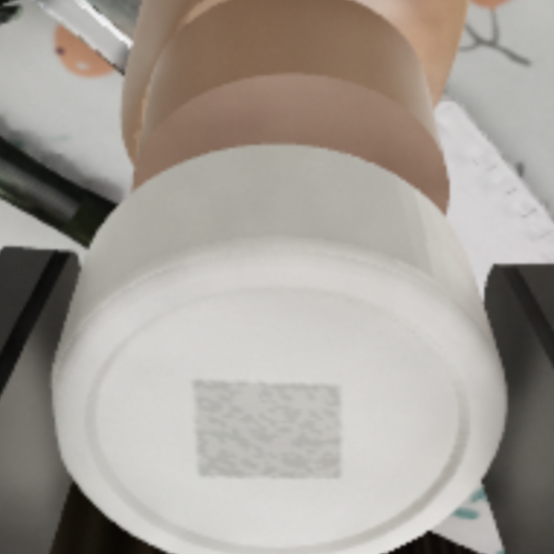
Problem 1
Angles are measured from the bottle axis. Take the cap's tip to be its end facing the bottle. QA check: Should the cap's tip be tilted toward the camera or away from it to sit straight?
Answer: The tip should be tilted 13° toward the camera.

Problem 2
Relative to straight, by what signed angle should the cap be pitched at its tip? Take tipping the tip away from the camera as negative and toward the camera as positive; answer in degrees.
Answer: +13°

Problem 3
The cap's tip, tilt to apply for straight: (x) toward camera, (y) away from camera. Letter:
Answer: x

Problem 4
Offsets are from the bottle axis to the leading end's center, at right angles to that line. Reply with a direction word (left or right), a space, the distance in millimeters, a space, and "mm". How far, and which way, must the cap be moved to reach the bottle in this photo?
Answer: right 2 mm

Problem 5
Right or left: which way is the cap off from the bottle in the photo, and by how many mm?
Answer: Left, 2 mm

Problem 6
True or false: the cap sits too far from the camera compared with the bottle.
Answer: True

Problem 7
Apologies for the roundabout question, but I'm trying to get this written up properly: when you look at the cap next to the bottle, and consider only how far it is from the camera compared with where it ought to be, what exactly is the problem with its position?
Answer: It's too far from the camera
